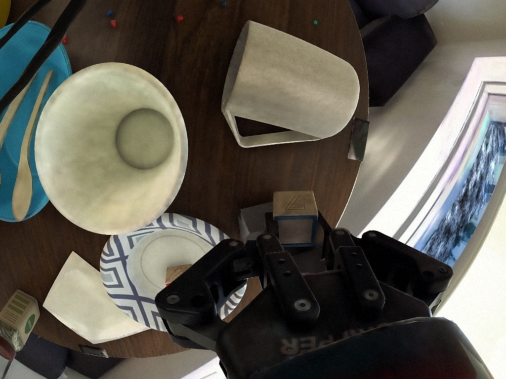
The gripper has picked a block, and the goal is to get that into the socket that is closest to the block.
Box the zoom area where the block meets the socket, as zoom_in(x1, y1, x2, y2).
zoom_in(240, 170, 360, 290)
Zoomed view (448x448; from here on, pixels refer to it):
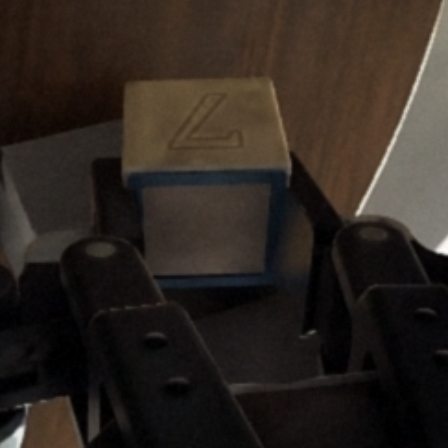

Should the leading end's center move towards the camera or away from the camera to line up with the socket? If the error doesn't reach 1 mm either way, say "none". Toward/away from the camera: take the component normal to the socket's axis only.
none

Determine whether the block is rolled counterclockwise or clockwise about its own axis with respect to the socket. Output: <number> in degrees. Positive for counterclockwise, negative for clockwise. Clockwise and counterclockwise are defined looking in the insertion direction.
-21

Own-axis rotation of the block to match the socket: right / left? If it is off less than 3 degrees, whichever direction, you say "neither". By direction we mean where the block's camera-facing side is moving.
right

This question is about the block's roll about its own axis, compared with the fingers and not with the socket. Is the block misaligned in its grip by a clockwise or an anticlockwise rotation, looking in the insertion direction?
Clockwise

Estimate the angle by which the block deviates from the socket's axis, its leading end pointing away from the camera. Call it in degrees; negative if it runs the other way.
-1

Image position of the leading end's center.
(200, 238)

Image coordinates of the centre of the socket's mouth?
(184, 260)

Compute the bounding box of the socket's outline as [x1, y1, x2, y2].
[88, 195, 287, 337]

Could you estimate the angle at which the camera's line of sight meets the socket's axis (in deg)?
44

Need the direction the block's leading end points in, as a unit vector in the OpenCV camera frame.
[0.08, 0.85, 0.52]

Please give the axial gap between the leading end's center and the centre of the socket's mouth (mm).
7.1

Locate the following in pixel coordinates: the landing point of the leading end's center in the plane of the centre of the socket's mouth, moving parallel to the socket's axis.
(199, 262)

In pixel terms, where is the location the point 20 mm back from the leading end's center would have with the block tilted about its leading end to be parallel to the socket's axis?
(203, 164)
